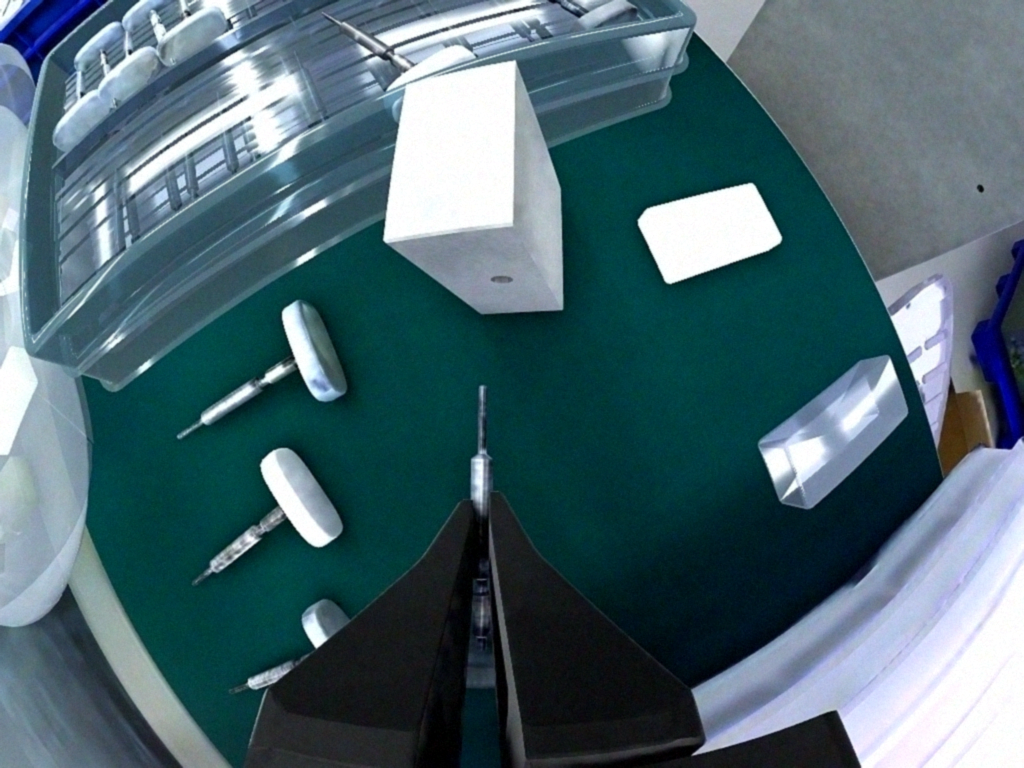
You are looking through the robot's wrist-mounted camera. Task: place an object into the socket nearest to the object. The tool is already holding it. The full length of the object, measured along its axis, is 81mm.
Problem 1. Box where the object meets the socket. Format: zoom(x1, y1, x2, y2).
zoom(370, 110, 730, 470)
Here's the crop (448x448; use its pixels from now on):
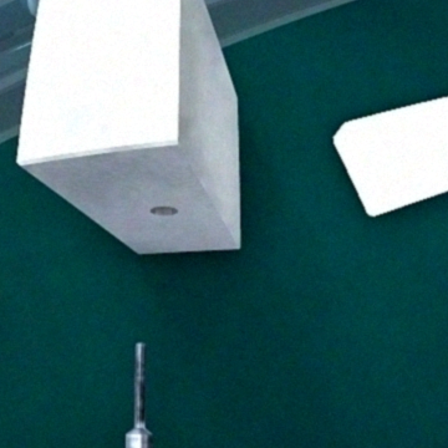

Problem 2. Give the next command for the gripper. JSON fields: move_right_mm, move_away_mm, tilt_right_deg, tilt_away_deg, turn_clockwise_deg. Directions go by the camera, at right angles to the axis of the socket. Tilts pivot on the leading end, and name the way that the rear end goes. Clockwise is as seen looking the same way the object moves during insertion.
{"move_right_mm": 4.4, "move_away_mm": 2.1, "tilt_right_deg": 0, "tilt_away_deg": 1, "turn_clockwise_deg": 0}

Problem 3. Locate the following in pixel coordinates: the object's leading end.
(140, 342)

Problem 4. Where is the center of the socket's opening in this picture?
(164, 211)

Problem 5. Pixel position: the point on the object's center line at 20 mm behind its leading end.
(139, 438)

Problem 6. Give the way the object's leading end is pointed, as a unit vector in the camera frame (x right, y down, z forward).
[0.01, -0.99, 0.12]

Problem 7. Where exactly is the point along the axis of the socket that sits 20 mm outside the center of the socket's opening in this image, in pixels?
(162, 299)

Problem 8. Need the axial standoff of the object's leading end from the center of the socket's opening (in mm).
30 mm

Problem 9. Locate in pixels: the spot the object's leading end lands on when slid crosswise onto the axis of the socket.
(161, 344)

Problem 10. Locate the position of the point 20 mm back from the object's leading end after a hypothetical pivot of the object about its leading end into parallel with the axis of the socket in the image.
(139, 438)

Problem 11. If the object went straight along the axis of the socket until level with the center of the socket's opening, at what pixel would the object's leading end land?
(144, 207)
